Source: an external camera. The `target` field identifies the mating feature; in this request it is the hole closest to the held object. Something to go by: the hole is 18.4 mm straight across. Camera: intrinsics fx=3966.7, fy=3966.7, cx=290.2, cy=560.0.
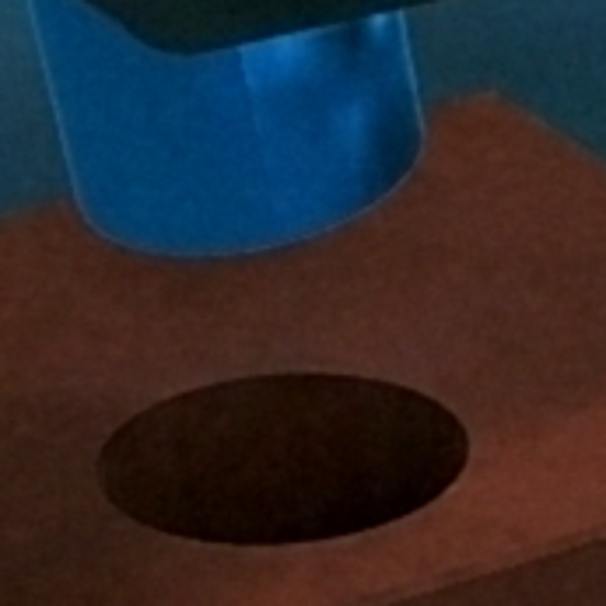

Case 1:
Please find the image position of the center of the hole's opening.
[282, 455]
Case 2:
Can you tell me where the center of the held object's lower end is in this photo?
[251, 169]
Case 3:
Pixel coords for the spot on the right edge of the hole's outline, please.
[469, 441]
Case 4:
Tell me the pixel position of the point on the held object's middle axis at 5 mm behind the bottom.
[231, 79]
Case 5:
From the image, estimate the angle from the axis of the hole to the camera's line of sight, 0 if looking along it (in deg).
63
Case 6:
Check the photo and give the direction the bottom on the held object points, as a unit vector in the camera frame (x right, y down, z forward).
[0.18, 0.82, 0.54]
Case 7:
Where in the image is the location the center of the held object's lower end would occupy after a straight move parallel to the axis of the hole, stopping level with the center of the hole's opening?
[269, 405]
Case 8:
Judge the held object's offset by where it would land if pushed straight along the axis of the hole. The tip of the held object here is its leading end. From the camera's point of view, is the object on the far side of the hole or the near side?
The far side
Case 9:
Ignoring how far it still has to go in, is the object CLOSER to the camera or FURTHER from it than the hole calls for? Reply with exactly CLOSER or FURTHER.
FURTHER
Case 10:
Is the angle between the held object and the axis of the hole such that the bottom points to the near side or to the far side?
Far side
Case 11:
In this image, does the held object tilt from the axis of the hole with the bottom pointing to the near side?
No
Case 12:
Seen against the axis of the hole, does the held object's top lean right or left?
Left
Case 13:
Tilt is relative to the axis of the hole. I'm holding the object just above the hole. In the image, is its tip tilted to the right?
Yes
